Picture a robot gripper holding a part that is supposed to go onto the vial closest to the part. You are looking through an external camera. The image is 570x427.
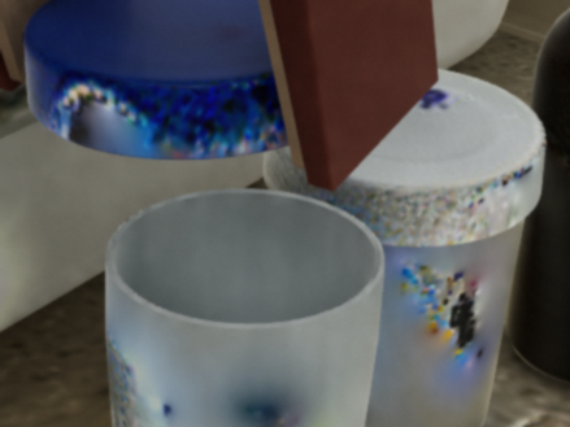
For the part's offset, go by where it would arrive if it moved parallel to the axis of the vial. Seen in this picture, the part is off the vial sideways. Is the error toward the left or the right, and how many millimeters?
Toward the left, 6.7 mm
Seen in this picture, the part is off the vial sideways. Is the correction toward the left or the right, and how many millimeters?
Toward the right, 6.7 mm
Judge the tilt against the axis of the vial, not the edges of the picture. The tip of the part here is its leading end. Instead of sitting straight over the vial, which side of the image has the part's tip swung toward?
Right
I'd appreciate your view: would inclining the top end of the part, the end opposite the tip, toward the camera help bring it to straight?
Yes
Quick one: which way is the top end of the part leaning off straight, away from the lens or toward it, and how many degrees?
Away from the lens, 2°
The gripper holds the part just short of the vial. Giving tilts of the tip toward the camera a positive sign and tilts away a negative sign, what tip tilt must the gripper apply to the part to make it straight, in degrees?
-2°
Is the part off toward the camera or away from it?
toward
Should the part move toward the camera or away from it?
away
